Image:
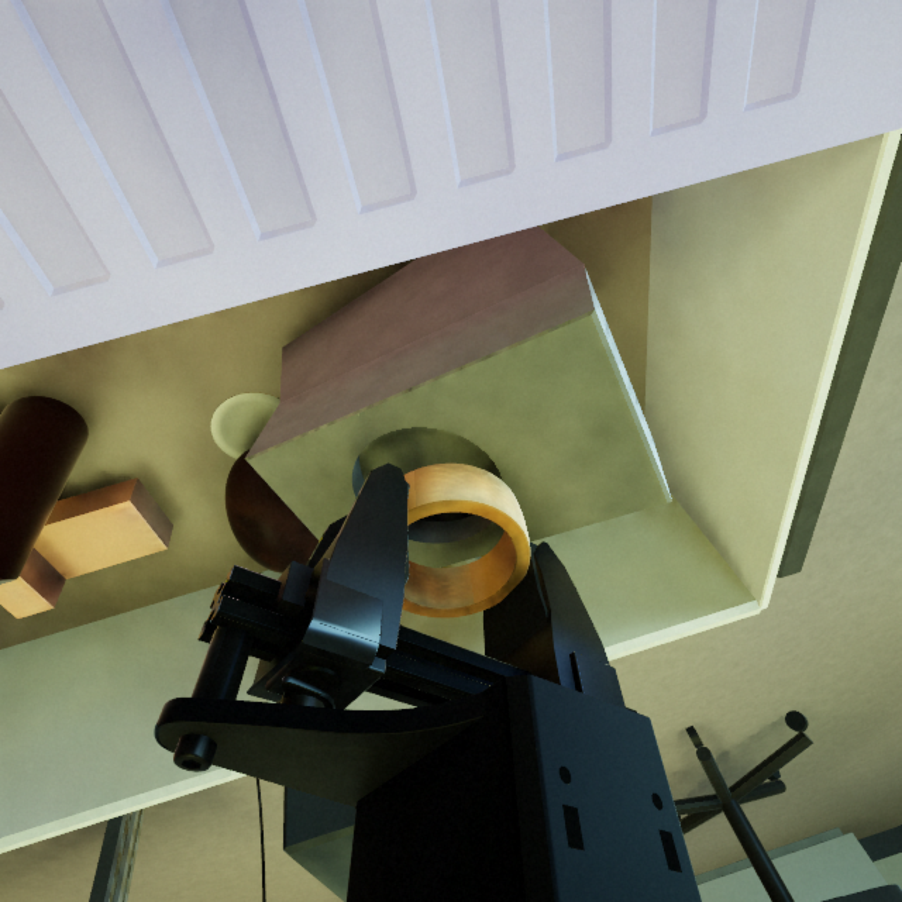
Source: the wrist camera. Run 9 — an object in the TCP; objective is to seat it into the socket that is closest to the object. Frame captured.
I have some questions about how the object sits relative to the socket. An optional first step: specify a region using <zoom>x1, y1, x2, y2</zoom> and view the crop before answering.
<zoom>270, 340, 600, 670</zoom>
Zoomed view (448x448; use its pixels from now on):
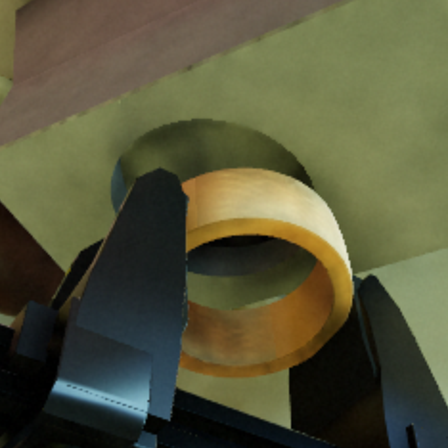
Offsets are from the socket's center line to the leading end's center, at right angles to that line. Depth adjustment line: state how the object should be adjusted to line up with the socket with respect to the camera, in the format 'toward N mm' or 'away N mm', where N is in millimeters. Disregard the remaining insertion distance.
toward 4.1 mm
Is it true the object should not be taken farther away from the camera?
Yes
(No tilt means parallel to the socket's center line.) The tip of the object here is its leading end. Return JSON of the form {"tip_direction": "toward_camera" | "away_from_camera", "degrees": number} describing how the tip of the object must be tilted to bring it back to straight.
{"tip_direction": "toward_camera", "degrees": 6}
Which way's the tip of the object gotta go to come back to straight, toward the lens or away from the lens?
Toward
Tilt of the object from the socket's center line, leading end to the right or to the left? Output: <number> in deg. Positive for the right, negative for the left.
-9
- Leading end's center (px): (238, 250)
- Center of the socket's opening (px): (212, 204)
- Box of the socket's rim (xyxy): [110, 120, 316, 276]
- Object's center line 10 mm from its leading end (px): (242, 285)
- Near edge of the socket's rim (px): (225, 121)
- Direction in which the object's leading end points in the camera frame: [-0.08, -0.55, 0.83]
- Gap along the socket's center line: 7.5 mm
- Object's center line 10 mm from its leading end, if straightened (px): (232, 288)
